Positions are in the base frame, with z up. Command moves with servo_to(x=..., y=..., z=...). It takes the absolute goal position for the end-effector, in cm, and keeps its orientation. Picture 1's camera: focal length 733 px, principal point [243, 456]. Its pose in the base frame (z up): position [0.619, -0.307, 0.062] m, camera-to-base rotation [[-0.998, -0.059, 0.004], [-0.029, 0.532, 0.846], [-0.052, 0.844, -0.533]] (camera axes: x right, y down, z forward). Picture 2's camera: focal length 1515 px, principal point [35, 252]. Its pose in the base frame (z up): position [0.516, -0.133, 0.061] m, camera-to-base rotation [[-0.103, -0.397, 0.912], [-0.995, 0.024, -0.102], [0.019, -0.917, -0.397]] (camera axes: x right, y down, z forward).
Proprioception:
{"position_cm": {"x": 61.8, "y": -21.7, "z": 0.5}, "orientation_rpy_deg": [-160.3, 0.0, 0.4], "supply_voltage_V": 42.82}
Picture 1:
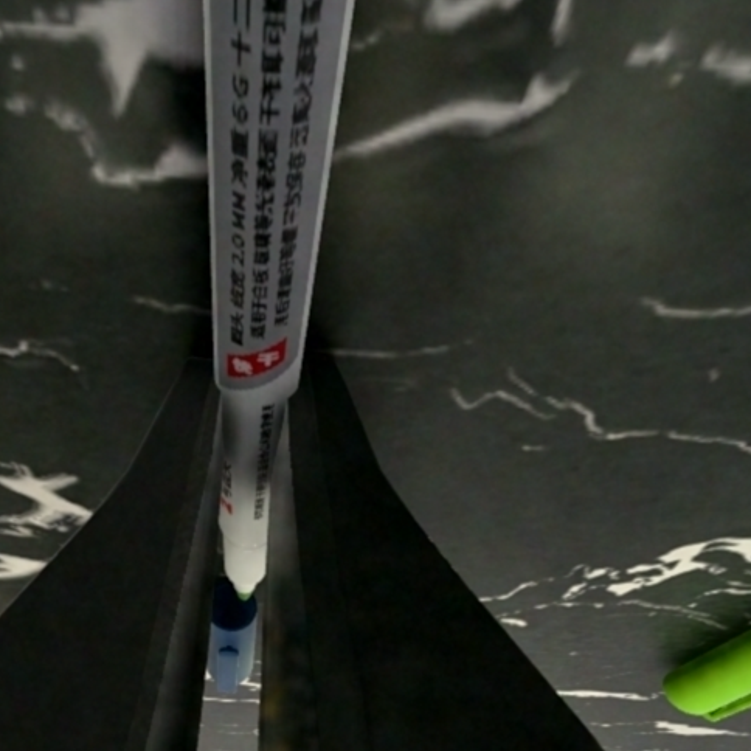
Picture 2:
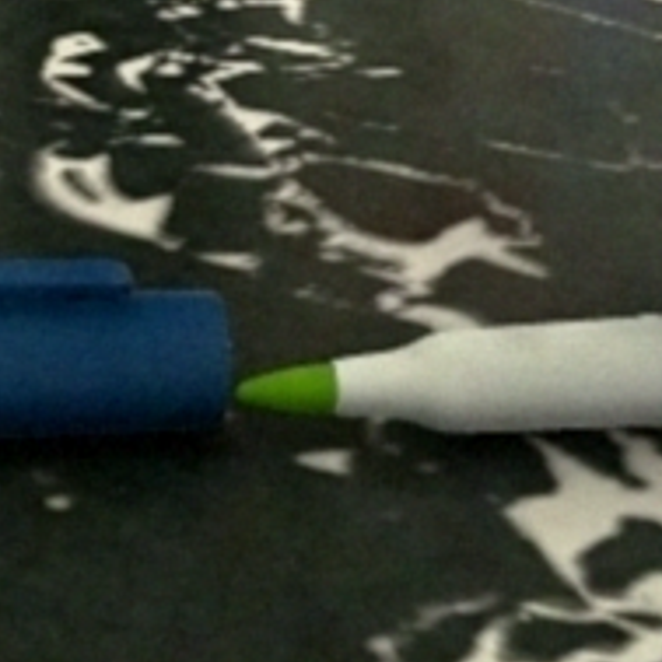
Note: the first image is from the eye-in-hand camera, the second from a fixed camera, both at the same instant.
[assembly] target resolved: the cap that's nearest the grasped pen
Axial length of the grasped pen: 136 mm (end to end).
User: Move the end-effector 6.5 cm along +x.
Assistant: servo_to(x=68.3, y=-21.7, z=0.5)
